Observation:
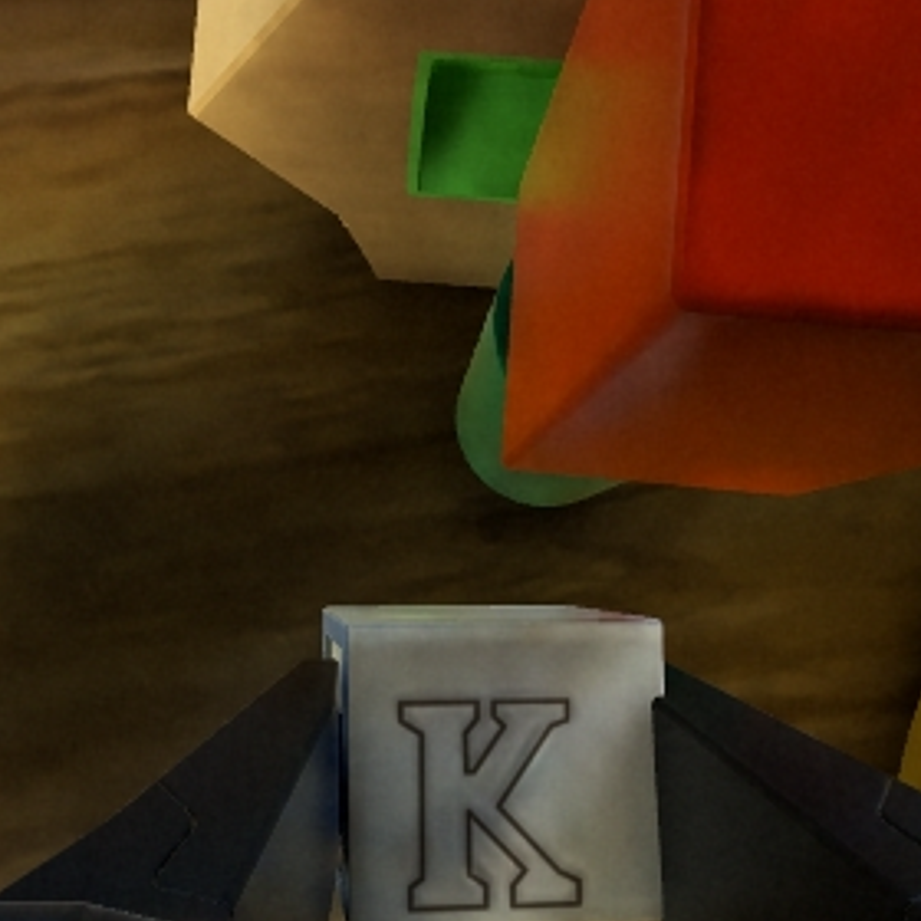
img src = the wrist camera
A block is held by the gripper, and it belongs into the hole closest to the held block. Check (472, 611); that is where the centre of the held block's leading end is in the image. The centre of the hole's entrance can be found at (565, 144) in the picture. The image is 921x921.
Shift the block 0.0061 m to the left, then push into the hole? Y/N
No. That move goes the wrong way. Swing the block's tail end 5° to the left and 3° toward the viewer, pivoting on its leading end. Roll it 7° anticlockwise, as seen from its tail end. Move the block 0.0061 m to the right. Then guide it straight in.
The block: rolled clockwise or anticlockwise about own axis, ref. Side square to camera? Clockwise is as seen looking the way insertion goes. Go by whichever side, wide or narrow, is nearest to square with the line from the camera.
clockwise
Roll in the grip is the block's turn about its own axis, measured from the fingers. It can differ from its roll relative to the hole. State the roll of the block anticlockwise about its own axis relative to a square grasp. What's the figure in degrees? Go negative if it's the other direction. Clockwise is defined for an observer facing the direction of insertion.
-7
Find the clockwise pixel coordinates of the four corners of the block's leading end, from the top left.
(323, 606), (565, 604), (664, 618), (345, 621)
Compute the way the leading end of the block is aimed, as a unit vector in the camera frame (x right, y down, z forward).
[0.00, -1.00, 0.02]
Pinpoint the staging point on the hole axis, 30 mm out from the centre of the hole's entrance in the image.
(545, 417)
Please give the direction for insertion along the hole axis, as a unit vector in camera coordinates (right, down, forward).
[0.08, -0.99, 0.06]
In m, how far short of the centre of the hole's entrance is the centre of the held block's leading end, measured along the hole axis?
0.0513 m
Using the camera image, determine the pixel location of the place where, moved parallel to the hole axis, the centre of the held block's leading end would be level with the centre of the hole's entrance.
(508, 145)
